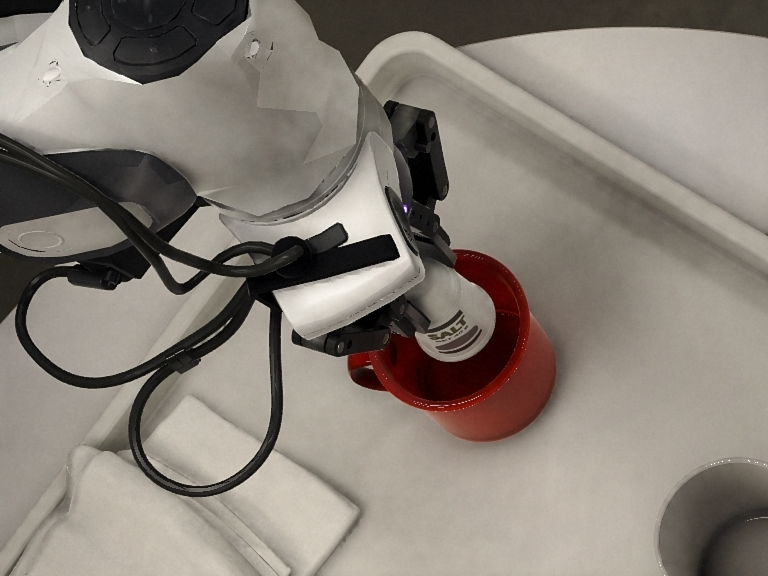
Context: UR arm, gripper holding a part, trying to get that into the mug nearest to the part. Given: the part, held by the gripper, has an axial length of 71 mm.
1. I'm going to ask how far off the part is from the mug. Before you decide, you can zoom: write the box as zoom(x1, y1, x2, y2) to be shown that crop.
zoom(280, 190, 550, 460)
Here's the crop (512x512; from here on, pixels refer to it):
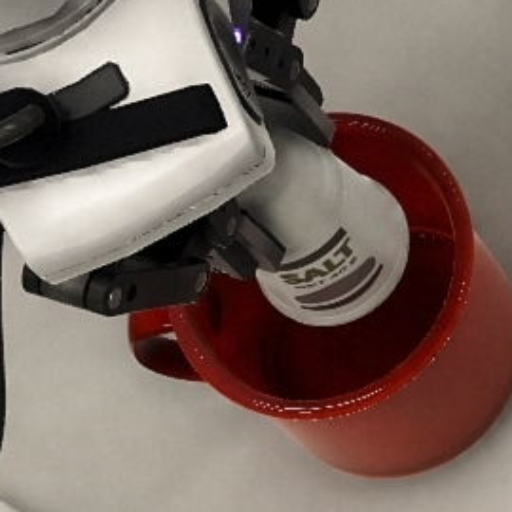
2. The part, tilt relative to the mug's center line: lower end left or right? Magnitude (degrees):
right, 1°
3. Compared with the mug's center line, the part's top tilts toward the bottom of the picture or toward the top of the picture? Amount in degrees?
0°
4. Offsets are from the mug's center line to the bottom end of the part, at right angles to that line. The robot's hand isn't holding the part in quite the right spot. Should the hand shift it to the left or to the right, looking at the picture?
It should shift it to the left.
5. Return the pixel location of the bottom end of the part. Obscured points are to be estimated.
[332, 250]
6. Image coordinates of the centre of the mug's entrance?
[317, 261]
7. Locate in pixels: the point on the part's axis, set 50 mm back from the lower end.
[275, 189]
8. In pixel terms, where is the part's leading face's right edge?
[410, 240]
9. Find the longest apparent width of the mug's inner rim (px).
292 px
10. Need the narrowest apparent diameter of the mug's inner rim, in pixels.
257 px
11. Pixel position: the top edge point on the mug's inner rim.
[315, 125]
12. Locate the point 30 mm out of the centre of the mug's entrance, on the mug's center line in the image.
[284, 225]
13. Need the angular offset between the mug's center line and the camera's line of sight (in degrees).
27°
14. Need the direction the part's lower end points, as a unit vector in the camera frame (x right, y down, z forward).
[0.34, 0.34, 0.88]
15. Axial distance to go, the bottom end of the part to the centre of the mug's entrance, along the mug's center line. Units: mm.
2 mm
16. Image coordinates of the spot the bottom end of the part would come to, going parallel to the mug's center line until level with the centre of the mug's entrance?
[335, 252]
